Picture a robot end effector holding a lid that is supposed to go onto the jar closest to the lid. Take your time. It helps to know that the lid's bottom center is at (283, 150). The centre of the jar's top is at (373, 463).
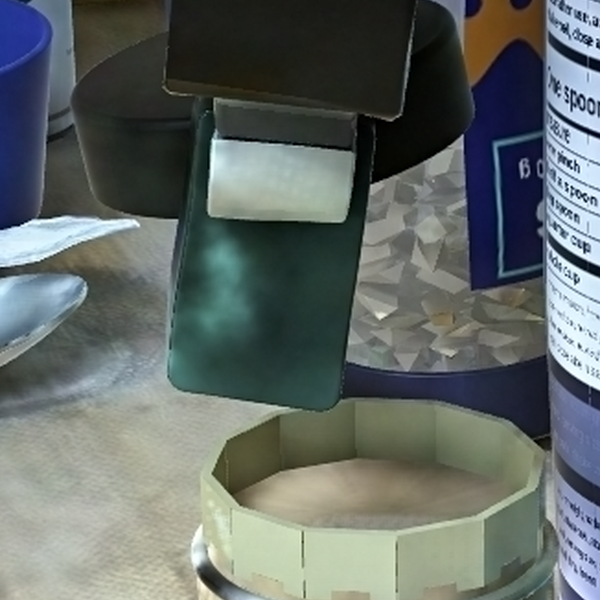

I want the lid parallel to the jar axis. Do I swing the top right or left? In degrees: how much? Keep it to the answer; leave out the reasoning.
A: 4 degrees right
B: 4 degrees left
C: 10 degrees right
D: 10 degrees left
C
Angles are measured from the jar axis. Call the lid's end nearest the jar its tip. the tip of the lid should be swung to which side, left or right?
left
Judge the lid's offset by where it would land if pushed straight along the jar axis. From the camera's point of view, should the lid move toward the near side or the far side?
Toward the near side.
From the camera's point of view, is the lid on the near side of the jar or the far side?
The far side.
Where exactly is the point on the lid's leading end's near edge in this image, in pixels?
(282, 214)
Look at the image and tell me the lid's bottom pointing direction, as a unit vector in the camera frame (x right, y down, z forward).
[0.19, 0.91, 0.37]
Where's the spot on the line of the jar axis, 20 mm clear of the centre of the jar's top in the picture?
(370, 317)
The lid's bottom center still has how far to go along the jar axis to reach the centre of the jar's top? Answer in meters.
0.0375 m
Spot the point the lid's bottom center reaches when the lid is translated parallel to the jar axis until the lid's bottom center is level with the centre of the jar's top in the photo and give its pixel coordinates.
(291, 420)
